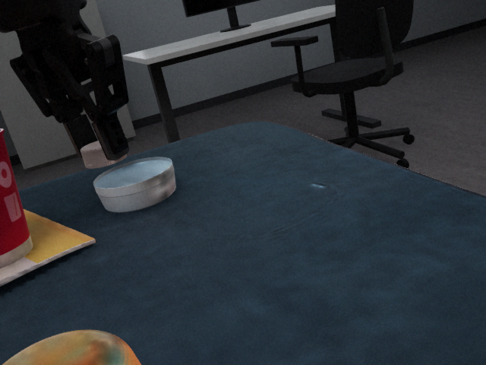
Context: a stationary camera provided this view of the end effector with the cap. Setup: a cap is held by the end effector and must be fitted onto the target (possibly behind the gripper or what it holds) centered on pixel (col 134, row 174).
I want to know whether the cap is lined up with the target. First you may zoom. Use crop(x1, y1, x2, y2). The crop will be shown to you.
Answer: crop(0, 40, 250, 290)
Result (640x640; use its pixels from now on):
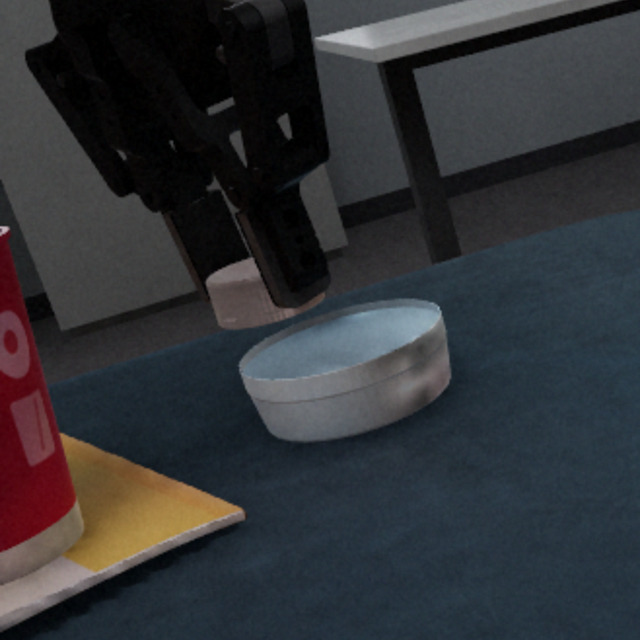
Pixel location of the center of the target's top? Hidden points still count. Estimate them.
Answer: (343,345)
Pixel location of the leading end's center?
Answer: (272,309)
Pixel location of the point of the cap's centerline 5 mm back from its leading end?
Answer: (268,296)
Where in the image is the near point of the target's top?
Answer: (355,374)
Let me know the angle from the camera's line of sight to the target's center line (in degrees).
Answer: 73°
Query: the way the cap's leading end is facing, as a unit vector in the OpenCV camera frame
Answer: [0.20, 0.92, 0.34]
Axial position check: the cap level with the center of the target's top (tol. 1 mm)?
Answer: No
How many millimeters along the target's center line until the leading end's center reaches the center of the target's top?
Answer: 23.8 mm
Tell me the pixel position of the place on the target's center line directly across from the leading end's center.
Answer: (325,286)
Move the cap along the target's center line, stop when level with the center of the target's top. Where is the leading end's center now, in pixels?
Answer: (292,369)
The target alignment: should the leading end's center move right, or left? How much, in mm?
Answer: Right, 20.6 mm
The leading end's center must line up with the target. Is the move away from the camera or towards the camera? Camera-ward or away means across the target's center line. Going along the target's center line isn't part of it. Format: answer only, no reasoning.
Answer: Away
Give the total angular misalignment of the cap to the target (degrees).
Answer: 1°
